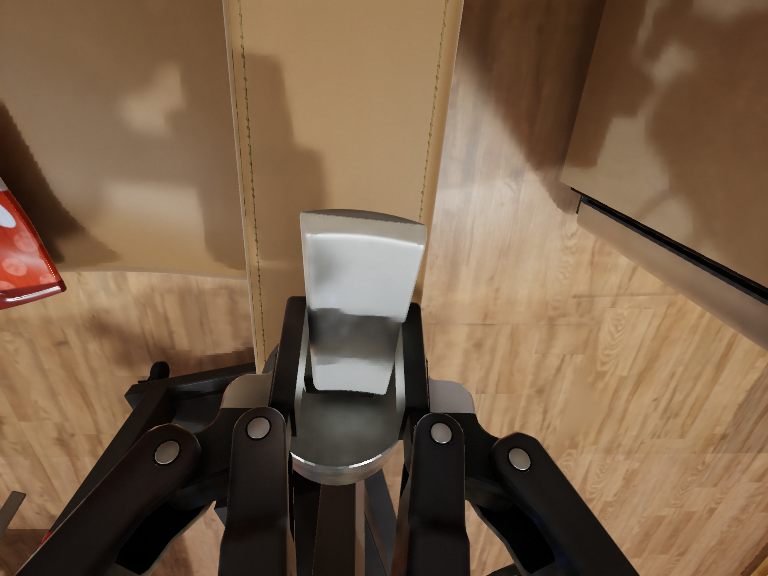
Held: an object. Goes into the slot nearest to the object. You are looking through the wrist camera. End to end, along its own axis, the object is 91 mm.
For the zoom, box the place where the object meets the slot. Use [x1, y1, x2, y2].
[220, 190, 520, 490]
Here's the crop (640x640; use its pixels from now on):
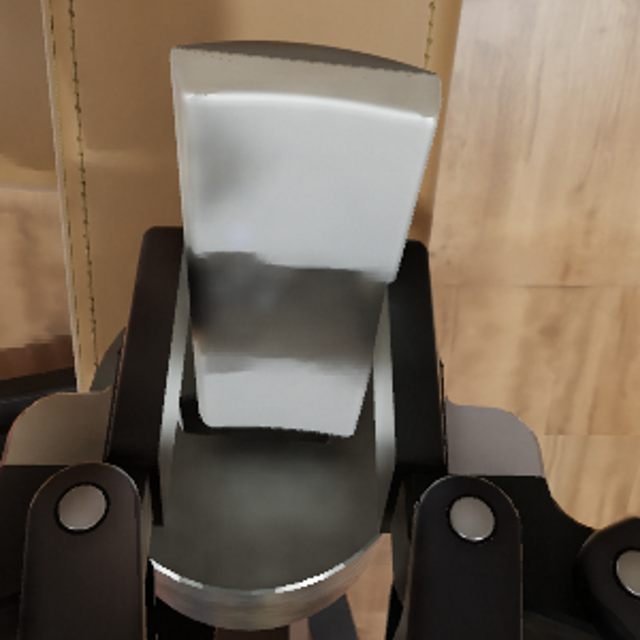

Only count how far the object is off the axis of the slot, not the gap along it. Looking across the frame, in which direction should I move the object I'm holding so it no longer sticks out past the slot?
To the left.

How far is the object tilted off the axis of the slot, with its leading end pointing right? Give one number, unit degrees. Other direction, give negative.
0

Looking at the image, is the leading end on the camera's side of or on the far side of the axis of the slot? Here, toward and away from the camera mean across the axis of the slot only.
Camera's side

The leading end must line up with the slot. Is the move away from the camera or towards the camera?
Away

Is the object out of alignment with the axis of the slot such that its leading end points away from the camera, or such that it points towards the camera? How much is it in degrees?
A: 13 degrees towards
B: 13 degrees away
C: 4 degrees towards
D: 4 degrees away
C

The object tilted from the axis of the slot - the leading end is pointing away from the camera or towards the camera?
Towards
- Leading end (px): [278, 414]
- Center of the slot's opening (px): [257, 411]
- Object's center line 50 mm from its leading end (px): [291, 271]
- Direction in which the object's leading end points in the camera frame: [-0.10, 0.62, 0.78]
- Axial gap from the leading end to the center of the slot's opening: 9.1 mm
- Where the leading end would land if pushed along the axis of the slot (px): [277, 430]
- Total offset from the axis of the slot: 5.8 mm
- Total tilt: 4 degrees
